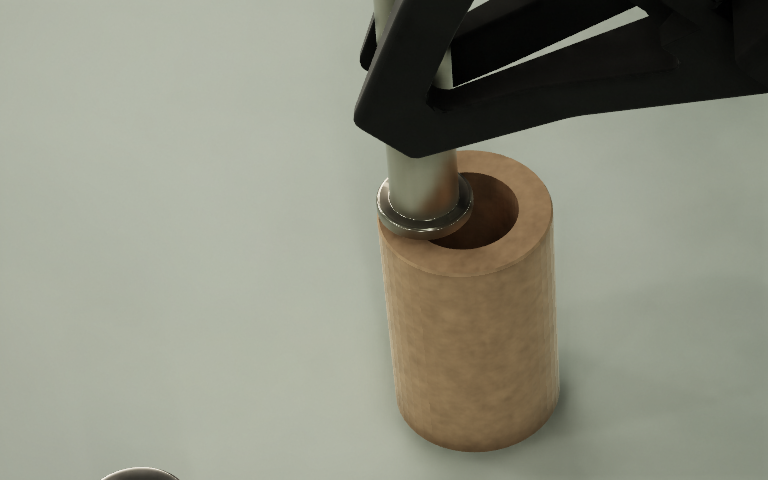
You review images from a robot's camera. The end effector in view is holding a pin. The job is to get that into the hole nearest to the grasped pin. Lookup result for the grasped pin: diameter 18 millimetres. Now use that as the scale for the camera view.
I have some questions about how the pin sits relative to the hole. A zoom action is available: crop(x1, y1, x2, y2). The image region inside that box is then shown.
crop(220, 60, 520, 360)
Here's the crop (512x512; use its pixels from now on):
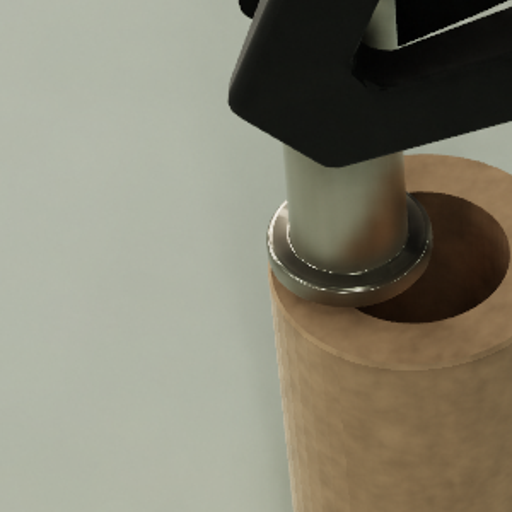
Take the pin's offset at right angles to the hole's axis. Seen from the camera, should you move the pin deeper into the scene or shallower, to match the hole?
Shallower
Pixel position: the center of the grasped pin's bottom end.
(350, 250)
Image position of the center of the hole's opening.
(417, 256)
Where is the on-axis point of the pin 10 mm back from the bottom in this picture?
(345, 185)
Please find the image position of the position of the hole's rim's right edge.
(510, 249)
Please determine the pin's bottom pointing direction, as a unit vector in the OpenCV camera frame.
[0.06, 0.69, 0.72]
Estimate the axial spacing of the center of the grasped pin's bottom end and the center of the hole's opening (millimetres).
0.3 mm
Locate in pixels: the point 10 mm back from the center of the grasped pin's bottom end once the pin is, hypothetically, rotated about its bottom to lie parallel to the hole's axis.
(344, 185)
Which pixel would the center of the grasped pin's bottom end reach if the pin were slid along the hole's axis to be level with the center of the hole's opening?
(350, 252)
